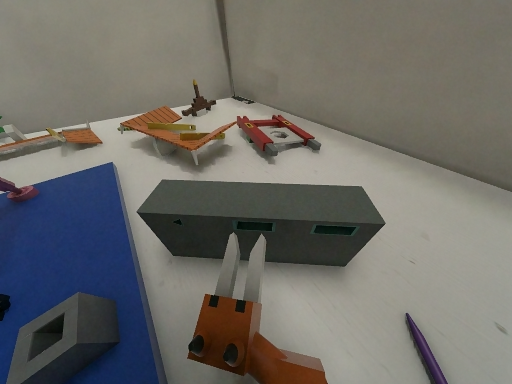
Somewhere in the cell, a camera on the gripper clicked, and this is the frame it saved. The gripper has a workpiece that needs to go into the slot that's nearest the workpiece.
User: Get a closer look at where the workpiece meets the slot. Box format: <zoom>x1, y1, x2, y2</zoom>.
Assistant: <zoom>110, 144, 350, 384</zoom>
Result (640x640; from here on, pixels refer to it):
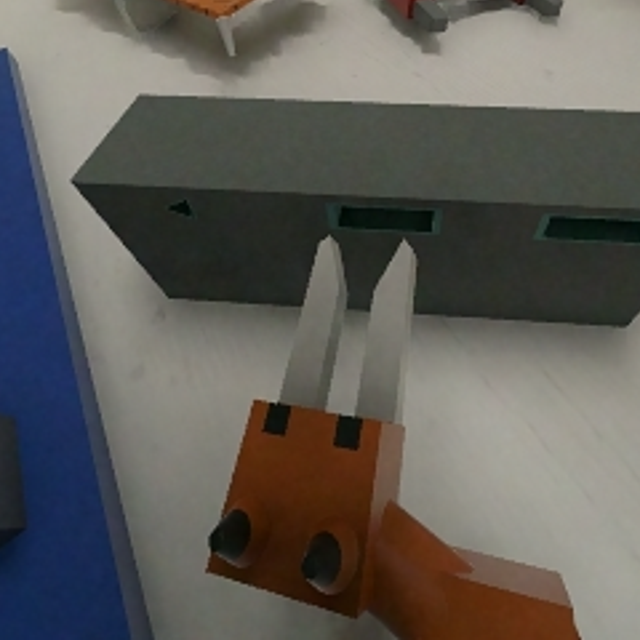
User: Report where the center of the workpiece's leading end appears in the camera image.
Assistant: (369, 242)
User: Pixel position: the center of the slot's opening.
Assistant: (384, 219)
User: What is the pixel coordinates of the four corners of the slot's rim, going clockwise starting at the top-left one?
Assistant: (333, 205), (434, 210), (431, 232), (337, 227)
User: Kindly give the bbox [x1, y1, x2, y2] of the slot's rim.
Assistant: [333, 205, 434, 232]
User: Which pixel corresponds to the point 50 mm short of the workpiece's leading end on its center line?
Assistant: (314, 553)
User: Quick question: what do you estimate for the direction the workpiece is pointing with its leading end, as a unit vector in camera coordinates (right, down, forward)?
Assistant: [0.14, -0.81, 0.57]
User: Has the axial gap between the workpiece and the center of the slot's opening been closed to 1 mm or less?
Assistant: no
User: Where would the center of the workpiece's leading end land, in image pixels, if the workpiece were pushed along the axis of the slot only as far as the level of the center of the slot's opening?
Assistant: (374, 200)
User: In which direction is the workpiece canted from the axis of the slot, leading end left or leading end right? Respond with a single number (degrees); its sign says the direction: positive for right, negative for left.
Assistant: 4
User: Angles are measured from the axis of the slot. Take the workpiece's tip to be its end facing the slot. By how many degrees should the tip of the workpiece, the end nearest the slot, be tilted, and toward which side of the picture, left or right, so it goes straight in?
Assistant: 4° to the left
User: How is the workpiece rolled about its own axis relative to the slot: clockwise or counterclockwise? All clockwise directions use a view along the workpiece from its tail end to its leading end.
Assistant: counterclockwise
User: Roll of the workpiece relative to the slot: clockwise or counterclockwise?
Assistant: counterclockwise
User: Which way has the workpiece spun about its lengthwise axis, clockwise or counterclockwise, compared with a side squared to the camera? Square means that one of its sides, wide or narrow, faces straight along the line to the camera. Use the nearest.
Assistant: counterclockwise
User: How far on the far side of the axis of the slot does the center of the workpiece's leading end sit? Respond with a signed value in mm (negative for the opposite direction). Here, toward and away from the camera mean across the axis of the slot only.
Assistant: -7.8
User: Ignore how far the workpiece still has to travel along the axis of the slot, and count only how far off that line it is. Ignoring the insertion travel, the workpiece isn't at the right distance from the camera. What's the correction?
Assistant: Move it farther from the camera.
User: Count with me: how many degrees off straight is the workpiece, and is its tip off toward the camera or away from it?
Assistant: 12 degrees, toward the camera.
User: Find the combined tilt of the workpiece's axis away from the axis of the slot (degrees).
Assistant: 12°
